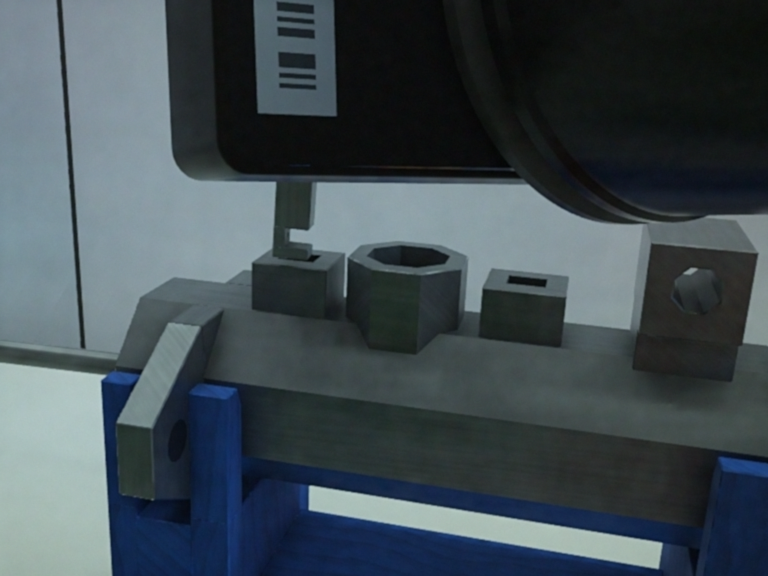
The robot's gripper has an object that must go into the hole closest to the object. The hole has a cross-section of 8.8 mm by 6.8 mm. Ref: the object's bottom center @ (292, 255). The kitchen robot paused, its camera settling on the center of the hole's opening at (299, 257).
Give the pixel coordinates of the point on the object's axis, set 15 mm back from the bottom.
(296, 189)

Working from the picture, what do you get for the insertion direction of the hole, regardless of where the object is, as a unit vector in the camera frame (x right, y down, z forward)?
[-0.04, 0.95, 0.30]

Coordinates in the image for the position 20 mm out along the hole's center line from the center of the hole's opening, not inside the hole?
(300, 172)

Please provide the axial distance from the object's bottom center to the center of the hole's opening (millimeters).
2.7 mm

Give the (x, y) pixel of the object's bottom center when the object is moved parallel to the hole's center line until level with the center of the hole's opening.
(292, 267)

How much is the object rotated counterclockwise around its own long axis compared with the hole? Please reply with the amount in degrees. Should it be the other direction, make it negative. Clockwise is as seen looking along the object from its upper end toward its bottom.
6

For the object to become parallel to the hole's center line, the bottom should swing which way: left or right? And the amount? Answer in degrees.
Right, 3°

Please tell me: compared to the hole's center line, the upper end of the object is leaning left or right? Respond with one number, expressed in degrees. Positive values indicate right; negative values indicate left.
3

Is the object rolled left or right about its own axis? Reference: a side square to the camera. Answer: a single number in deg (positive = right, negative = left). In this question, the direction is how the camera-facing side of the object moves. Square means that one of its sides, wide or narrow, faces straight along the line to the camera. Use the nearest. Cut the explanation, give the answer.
-12

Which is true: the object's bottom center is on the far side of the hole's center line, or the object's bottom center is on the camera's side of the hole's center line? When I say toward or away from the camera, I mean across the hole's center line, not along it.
Camera's side

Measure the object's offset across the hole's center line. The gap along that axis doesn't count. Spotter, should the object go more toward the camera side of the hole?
No

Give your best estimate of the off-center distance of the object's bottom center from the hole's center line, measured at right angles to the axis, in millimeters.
8.9 mm
